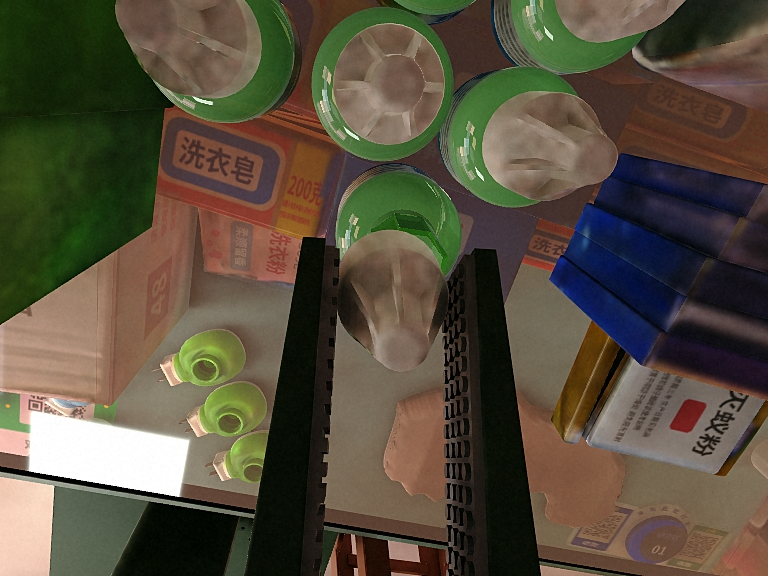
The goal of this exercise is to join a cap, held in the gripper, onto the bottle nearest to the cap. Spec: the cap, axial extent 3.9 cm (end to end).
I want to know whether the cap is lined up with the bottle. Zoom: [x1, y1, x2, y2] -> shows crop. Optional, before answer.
[280, 170, 510, 400]
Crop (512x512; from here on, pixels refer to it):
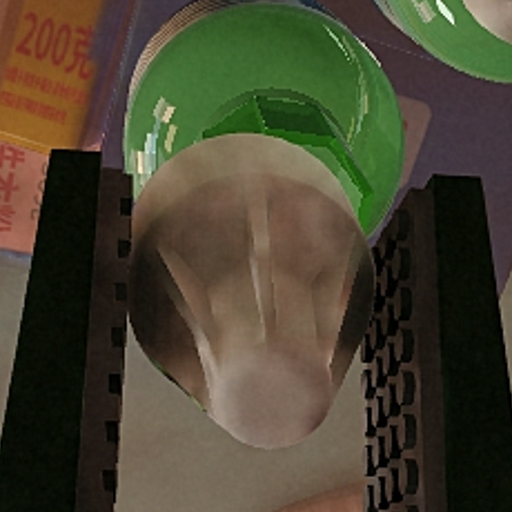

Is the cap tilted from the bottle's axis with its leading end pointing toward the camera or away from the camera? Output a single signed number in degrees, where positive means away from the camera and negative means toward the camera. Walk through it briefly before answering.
Leading end at x=242, y=245
30 mm back along its center line: x=264, y=354
If it were straight, that would be at x=265, y=362
The difference has a component of 8.3 px toward the camera
At about 9.77 px/mm, that's 8.3 / 9.77 = 0.8 mm
Its tail end leans asin(0.8 / 30) = 2° that way, so its leading end points away from the camera
So: 2

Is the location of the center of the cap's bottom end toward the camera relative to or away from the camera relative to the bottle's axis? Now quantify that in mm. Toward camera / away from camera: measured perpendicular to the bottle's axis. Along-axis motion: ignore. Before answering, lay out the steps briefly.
Leading end at x=242, y=245, bottle at x=285, y=213
Gap along the axis ≈ 2.6 mm
Pushed straight on, it lands at x=240, y=237
Its miss has a component of 11.3 px away from the camera
Scale that way ≈ 7.83 px/mm
Offset = 11.3 / 7.83 = 1.4 mm
So: away, 1.4 mm

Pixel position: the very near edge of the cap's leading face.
x=212, y=136

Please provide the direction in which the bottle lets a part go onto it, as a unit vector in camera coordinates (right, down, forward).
[-0.06, -0.37, 0.93]

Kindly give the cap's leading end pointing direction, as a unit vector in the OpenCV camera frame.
[-0.06, -0.35, 0.94]
